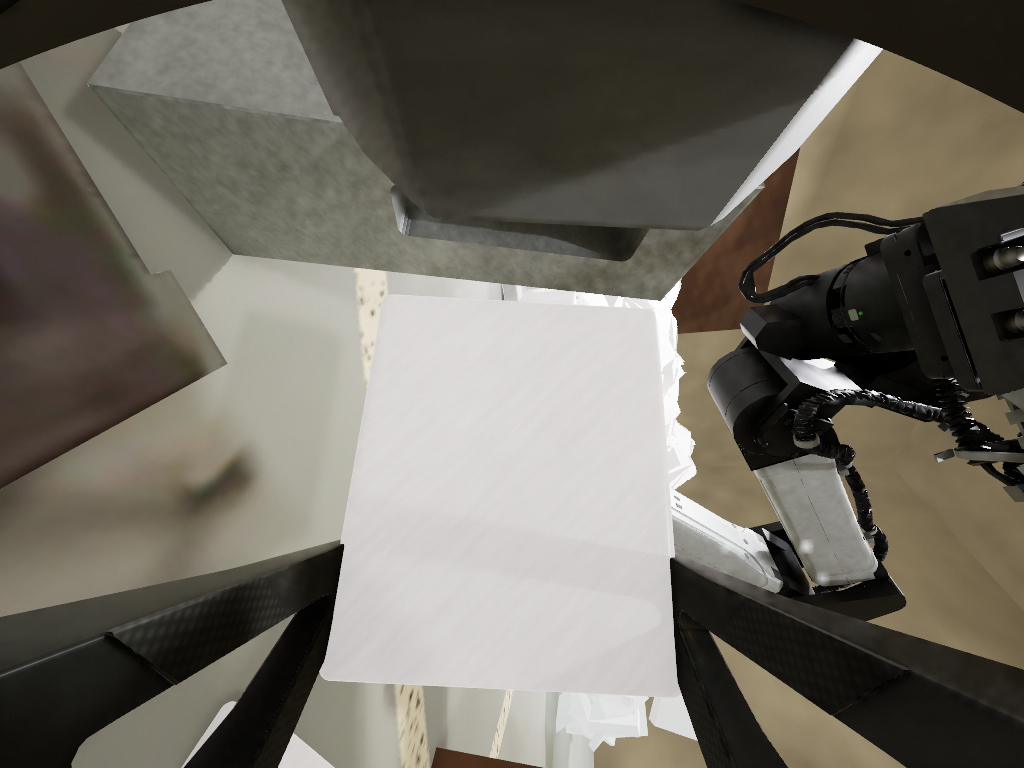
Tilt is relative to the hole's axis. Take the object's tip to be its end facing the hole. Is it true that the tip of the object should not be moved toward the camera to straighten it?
Yes

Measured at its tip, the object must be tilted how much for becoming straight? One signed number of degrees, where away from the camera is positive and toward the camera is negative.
+4°

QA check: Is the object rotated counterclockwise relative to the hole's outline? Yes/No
Yes

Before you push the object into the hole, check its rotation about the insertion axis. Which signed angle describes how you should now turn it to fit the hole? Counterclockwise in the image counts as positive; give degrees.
-6°

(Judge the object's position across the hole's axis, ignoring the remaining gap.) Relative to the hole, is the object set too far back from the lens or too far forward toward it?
Too far back from the lens, 2.2 mm.
